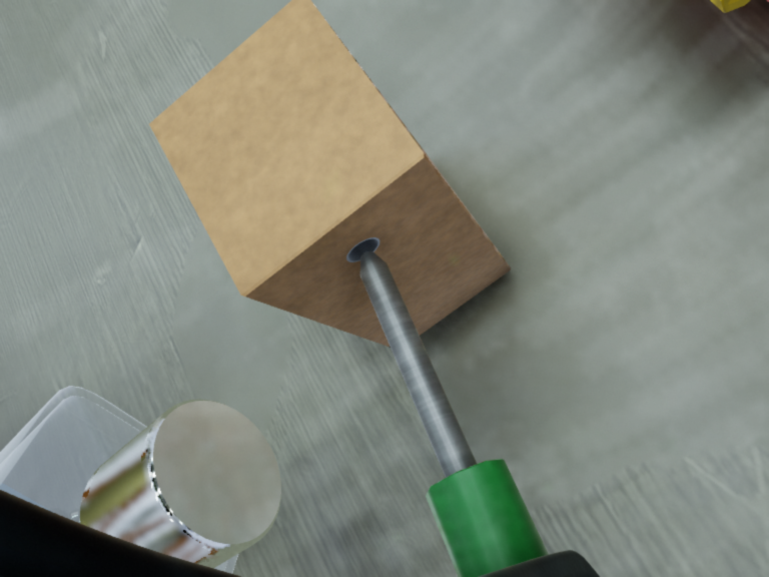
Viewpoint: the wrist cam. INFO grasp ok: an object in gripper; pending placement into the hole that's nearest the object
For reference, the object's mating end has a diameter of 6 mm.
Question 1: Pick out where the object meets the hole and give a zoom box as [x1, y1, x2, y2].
[310, 220, 490, 400]
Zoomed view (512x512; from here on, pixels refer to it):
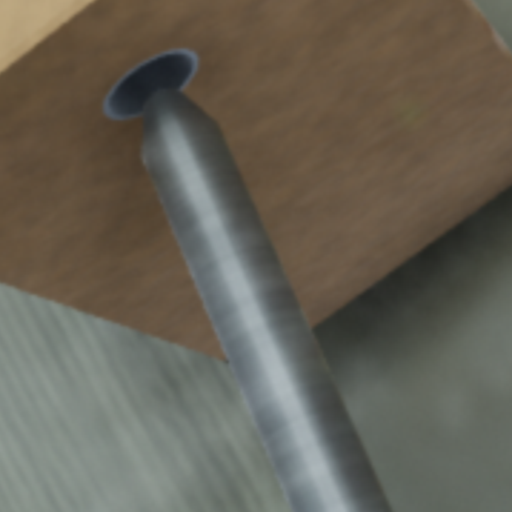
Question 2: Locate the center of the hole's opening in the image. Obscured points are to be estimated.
(151, 84)
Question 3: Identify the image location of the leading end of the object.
(161, 97)
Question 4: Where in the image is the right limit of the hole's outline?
(192, 58)
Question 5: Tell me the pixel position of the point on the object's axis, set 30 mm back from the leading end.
(322, 465)
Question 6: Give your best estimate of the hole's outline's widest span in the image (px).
97 px
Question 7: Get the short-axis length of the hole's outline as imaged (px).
41 px
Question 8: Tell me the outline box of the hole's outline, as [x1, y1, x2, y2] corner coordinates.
[108, 53, 193, 115]
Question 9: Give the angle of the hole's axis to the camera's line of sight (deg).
65°
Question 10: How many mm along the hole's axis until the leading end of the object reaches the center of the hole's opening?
1.2 mm
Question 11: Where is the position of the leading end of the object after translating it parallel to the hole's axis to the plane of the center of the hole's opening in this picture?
(153, 85)
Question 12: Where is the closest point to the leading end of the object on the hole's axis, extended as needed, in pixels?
(159, 97)
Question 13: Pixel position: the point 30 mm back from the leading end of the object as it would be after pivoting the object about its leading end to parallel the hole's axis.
(384, 443)
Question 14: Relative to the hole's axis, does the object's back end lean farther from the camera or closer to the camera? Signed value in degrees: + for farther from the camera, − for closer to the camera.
-5
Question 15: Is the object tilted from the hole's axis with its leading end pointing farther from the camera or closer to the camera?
Farther
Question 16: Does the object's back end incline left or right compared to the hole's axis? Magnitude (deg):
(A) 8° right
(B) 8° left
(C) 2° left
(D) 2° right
B
